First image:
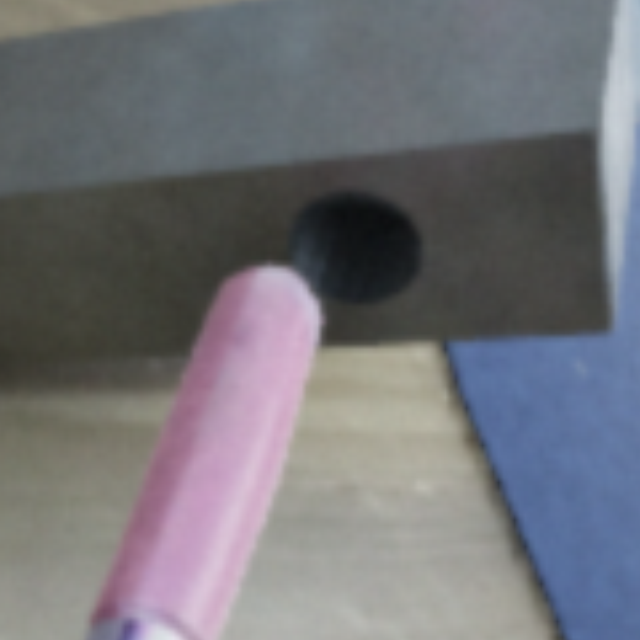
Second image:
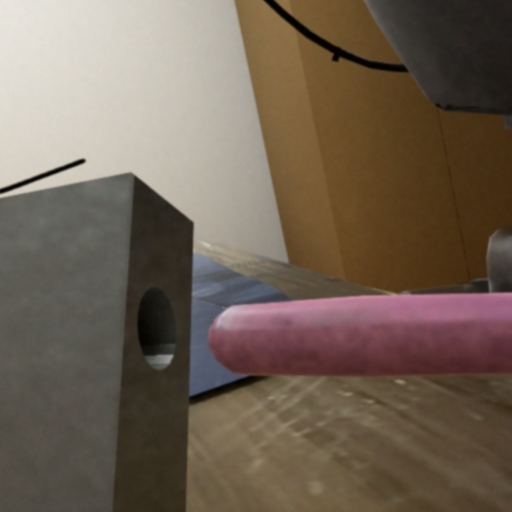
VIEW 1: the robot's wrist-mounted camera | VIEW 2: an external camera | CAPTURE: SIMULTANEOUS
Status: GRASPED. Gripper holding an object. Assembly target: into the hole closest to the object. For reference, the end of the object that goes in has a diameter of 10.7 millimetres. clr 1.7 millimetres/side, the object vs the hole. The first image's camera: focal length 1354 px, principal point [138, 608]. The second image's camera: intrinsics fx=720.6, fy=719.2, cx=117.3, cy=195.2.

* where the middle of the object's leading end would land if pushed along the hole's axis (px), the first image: [304, 206]
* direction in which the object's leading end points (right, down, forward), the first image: [0.29, -0.78, 0.55]
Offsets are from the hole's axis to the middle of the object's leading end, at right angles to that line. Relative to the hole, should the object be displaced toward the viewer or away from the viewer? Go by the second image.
Away from the viewer
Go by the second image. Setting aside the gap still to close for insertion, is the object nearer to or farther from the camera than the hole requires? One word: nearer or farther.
nearer
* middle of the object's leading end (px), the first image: [276, 288]
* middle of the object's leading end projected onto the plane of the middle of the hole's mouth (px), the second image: [139, 344]
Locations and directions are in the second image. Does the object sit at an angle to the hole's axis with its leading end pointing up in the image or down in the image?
up
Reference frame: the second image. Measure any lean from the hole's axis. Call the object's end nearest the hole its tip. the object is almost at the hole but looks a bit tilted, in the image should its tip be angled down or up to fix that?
its tip should be angled down.
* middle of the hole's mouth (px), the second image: [157, 328]
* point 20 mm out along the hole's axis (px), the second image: [269, 320]
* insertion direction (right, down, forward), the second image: [-0.86, 0.15, 0.49]
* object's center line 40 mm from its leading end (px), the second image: [504, 332]
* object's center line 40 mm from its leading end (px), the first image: [158, 610]
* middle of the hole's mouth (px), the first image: [354, 249]
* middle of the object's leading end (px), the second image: [213, 340]
